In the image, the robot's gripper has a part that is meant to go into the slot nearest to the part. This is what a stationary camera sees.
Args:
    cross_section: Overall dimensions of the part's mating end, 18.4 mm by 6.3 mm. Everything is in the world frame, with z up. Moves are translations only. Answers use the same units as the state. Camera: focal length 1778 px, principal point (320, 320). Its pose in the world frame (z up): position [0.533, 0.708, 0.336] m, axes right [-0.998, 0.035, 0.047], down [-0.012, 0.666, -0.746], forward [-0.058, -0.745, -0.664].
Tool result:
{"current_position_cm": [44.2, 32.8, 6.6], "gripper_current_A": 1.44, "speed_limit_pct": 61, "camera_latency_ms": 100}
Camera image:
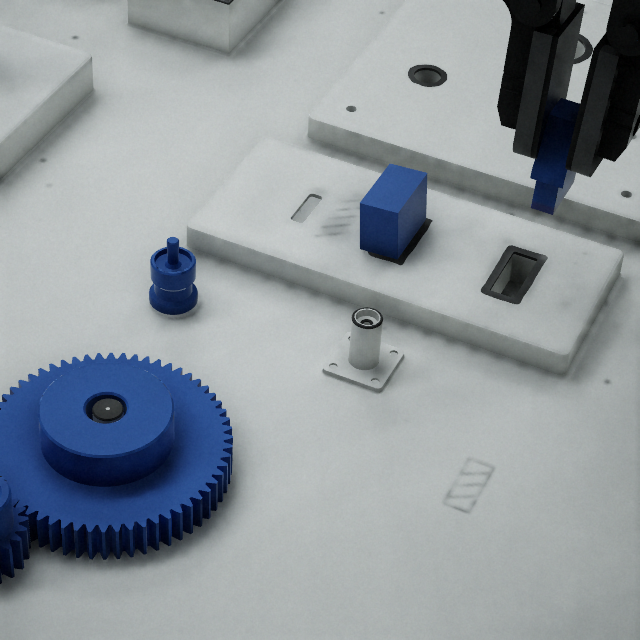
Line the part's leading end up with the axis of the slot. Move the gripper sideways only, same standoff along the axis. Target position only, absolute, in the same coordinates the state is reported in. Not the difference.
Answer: [44.9, 32.7, 6.6]
